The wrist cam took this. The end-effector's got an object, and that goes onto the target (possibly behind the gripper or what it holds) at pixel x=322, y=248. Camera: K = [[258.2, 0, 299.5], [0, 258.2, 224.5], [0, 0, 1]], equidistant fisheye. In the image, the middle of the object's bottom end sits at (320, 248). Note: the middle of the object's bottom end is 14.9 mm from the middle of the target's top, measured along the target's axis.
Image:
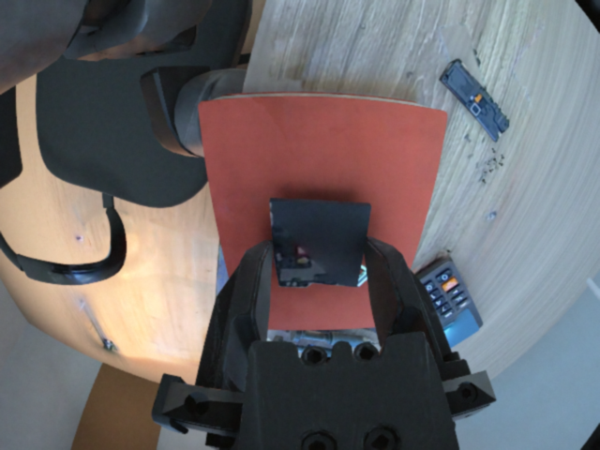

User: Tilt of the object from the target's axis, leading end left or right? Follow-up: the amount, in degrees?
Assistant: 1° right
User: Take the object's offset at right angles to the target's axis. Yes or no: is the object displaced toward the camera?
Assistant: Yes
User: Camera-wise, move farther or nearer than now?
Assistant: Farther
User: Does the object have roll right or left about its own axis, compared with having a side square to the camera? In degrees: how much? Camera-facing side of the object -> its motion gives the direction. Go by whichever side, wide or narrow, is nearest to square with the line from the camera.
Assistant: 8° right
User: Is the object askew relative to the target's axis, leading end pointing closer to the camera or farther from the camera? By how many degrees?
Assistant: 7° closer
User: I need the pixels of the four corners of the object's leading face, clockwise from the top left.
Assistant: (269, 197), (377, 198), (356, 283), (276, 284)
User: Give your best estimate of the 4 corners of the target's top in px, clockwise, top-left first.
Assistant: (196, 101), (449, 108), (389, 326), (241, 329)
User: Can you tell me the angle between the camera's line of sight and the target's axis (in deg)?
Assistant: 38
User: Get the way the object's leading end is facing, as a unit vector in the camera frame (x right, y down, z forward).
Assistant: [-0.01, -0.64, 0.77]
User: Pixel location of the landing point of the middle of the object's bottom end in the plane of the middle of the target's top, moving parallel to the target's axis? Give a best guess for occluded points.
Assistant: (318, 231)
